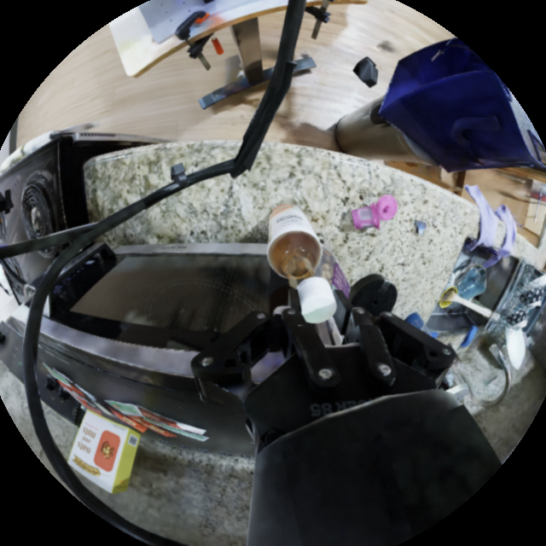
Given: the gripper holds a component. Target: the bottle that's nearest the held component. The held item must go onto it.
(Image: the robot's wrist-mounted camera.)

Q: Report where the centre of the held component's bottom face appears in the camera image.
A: [313, 291]

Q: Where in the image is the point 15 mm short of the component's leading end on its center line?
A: [315, 303]

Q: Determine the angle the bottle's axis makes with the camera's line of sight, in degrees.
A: 32

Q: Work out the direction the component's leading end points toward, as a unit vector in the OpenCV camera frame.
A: [0.04, -0.56, 0.83]

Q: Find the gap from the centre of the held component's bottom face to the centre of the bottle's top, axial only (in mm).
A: 16.2

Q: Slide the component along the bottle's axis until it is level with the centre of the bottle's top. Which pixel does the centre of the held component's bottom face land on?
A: [310, 281]

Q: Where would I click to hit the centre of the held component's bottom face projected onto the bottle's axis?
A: [304, 289]

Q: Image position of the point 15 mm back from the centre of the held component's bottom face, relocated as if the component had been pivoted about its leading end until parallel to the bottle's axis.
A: [316, 302]

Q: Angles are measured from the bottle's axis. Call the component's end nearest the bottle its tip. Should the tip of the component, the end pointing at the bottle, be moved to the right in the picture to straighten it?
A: No

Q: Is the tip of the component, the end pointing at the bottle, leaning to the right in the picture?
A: Yes

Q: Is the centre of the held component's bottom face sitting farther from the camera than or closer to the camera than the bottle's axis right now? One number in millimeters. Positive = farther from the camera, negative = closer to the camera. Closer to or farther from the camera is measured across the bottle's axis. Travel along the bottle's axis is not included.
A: 4.7

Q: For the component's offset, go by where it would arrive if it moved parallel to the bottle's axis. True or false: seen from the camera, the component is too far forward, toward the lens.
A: False

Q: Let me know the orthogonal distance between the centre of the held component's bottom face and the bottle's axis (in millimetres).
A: 8.2
